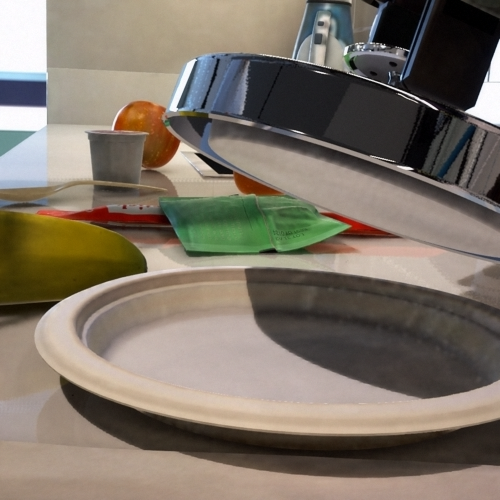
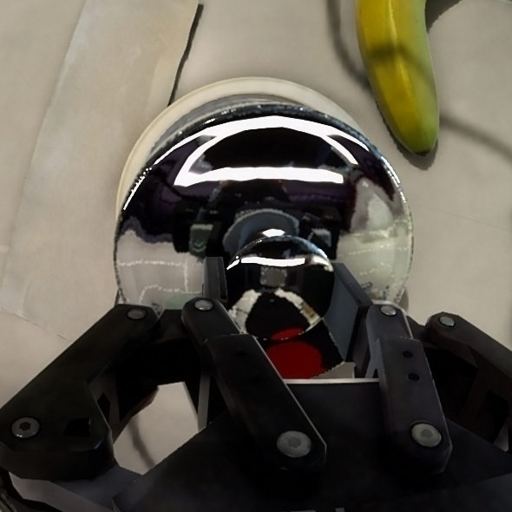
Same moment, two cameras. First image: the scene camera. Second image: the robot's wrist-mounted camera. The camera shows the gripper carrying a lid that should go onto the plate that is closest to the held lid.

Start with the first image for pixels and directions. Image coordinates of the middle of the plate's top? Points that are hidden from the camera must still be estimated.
(295, 319)
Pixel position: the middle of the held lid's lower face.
(361, 201)
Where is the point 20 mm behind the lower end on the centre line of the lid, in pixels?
(383, 140)
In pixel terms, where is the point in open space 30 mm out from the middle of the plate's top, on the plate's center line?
(300, 220)
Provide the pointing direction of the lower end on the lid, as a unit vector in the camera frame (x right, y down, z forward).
[-0.35, 0.94, -0.03]
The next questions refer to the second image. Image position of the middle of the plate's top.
(253, 209)
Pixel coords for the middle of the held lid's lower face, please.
(264, 249)
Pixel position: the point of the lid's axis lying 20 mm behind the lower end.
(270, 267)
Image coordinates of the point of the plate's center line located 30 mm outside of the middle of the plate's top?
(251, 203)
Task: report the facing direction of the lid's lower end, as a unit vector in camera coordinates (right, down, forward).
[0.01, -0.39, 0.92]
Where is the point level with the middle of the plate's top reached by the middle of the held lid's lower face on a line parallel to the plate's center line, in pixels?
(264, 249)
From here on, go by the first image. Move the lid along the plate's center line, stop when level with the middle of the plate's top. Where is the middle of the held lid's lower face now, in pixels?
(353, 311)
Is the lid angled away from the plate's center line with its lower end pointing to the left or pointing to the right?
left
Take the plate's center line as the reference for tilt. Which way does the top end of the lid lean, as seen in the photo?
Right
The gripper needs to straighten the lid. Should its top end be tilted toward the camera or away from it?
toward
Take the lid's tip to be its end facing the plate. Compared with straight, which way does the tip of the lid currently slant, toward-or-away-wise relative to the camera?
Toward the camera
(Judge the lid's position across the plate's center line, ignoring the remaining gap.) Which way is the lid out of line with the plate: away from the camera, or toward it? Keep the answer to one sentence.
It is out of line away from the camera.
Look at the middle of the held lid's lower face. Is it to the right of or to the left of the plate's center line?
right
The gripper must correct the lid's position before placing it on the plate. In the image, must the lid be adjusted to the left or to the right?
To the left
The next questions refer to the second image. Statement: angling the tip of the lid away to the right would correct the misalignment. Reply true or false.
true
